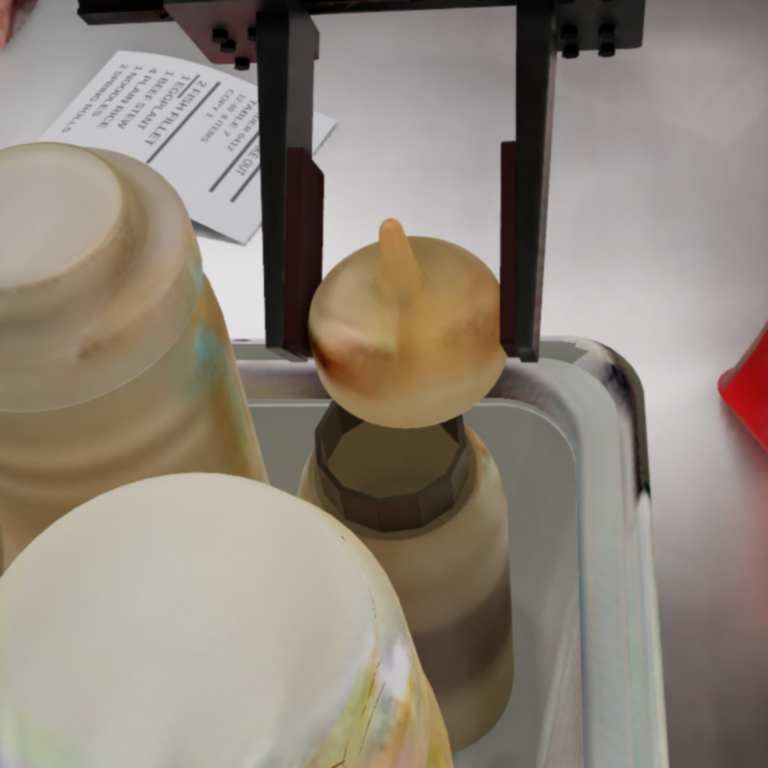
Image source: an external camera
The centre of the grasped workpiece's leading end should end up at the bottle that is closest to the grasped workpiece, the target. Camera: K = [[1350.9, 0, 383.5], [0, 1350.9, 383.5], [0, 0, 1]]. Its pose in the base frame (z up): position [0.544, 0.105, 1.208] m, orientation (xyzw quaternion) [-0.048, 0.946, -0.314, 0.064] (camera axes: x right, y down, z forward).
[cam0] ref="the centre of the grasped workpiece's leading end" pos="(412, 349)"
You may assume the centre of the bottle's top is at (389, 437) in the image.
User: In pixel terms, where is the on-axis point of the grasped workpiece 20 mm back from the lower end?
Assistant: (401, 292)
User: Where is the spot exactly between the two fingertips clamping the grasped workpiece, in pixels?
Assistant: (405, 350)
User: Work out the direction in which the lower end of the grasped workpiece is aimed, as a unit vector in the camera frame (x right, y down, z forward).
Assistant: [0.12, 0.57, 0.81]
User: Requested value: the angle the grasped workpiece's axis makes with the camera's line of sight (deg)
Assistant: 37
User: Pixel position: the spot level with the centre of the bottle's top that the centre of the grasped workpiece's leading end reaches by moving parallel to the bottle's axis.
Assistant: (422, 433)
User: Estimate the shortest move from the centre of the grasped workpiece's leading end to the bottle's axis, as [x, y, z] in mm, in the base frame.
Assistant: [7.5, 1.7, 0.0]
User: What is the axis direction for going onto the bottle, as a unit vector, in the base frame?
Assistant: [0.00, 0.00, -1.00]
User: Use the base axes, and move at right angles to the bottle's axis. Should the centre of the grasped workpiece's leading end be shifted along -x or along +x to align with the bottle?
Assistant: +x
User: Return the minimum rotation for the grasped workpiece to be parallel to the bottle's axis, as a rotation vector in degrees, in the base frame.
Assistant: [2, -1, 0]
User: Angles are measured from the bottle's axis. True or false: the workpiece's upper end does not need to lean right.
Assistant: false
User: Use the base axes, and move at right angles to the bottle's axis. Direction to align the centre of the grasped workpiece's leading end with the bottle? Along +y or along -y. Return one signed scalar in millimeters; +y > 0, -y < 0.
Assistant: 2
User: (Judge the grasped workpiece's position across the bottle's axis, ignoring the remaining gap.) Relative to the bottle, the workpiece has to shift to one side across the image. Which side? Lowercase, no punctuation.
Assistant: left
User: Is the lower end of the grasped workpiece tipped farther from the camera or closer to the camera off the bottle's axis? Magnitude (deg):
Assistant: 2° farther
